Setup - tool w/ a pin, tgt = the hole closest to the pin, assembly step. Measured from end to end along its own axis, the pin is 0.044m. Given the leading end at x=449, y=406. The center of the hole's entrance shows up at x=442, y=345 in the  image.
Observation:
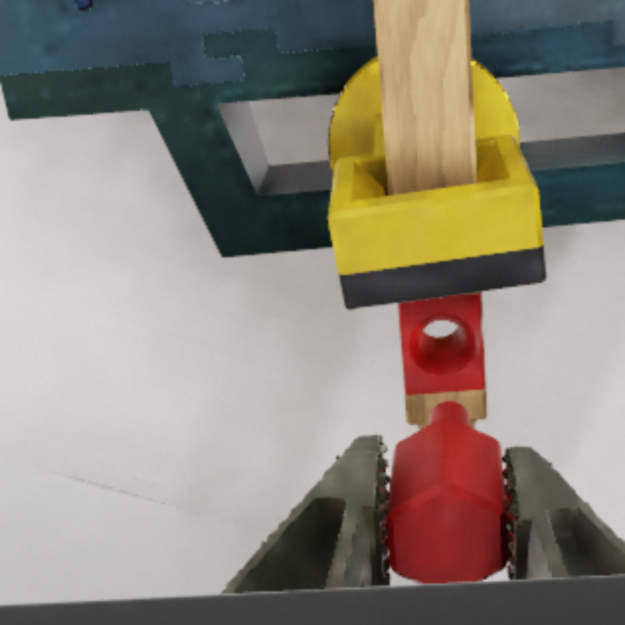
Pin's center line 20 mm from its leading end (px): x=448, y=461
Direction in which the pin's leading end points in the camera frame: [-0.01, -0.41, 0.91]
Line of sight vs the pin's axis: 26°
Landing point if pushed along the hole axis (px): x=443, y=360
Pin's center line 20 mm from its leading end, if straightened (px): x=456, y=463

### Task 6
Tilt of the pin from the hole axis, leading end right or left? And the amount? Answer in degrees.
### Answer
3° right

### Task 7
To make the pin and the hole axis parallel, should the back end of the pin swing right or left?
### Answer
Right

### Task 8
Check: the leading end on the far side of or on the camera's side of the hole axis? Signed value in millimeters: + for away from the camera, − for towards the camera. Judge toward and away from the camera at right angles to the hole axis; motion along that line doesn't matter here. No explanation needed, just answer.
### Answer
+3.1

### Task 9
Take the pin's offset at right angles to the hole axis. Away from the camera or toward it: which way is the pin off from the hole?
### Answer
away
